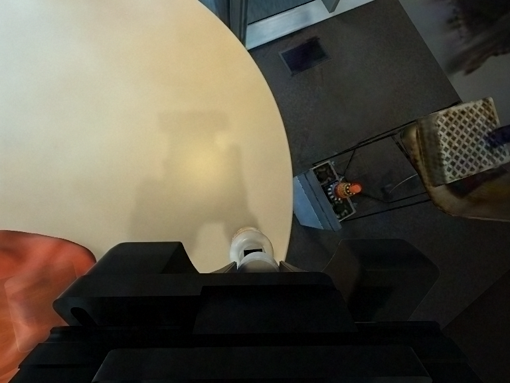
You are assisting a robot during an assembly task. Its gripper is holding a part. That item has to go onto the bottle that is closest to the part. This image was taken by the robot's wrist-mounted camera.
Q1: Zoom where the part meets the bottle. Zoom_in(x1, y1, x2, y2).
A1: zoom_in(210, 220, 310, 320)
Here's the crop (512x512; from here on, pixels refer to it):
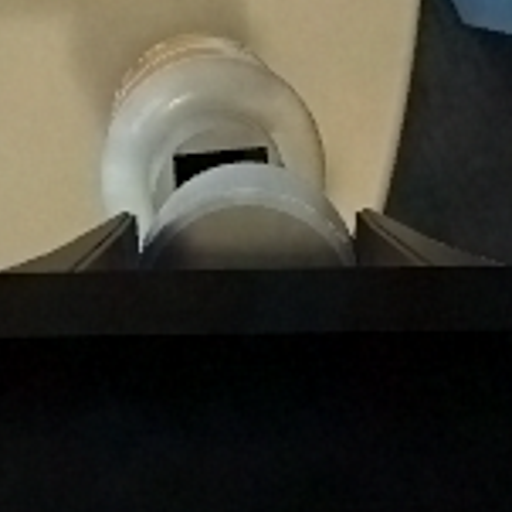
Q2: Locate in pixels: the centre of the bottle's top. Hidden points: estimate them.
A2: [223, 199]
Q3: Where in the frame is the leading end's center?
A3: [248, 267]
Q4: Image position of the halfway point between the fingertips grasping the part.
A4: [239, 231]
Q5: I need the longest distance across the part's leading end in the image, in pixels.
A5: 211
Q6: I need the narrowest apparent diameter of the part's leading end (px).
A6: 207
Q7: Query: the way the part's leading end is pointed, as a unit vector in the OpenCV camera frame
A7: [0.02, -0.02, 1.00]
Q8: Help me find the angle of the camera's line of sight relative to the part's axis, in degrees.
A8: 26.3
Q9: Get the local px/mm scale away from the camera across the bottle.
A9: 4.7
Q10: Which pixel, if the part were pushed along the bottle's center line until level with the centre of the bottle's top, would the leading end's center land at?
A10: [230, 210]
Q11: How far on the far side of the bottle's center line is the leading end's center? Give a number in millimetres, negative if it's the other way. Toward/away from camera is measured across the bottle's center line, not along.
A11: 2.7
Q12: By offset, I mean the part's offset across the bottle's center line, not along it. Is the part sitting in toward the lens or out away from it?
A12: out
